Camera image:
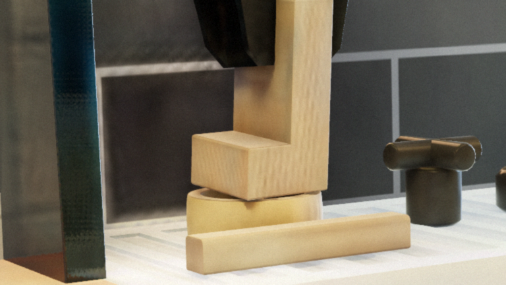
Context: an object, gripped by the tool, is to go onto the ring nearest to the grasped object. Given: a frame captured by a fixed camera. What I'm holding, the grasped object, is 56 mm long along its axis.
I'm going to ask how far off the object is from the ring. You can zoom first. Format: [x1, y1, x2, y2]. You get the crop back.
[90, 0, 370, 280]
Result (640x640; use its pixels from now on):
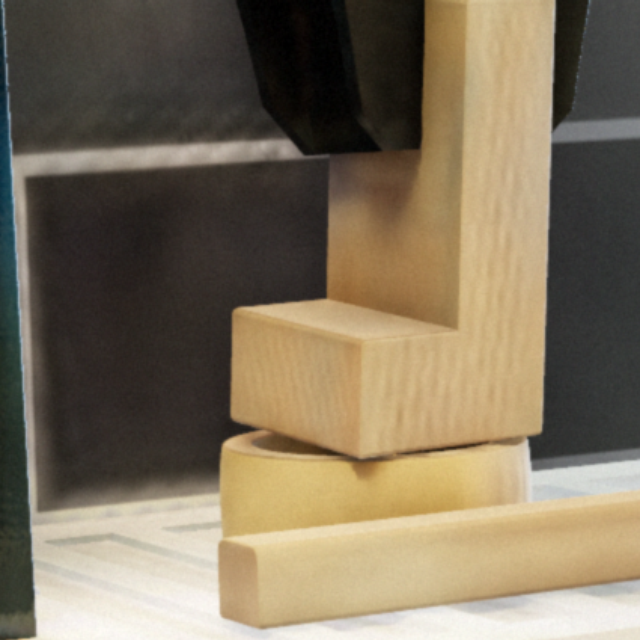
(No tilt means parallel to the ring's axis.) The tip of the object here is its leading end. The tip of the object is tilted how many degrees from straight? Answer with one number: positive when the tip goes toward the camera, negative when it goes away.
-4°
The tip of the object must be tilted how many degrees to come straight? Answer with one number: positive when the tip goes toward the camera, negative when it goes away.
+4°
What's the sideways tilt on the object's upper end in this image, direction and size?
Right, 3°
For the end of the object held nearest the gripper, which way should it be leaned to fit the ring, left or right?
left
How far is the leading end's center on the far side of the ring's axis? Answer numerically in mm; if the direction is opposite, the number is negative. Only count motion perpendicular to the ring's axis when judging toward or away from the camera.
-3.2
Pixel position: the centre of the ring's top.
(374, 442)
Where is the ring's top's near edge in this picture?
(374, 463)
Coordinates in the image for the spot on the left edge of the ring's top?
(219, 446)
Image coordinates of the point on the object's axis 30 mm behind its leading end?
(390, 196)
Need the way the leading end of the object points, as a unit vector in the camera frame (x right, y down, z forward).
[-0.02, 0.99, 0.17]
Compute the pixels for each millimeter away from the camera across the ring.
1.0
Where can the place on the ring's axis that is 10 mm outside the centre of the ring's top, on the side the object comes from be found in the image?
(372, 365)
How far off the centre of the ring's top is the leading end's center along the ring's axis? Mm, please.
2.2 mm
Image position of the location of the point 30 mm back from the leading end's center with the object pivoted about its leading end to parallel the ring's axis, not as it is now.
(379, 195)
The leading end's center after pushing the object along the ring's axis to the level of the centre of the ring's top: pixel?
(386, 444)
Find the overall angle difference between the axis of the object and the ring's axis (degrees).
5 deg
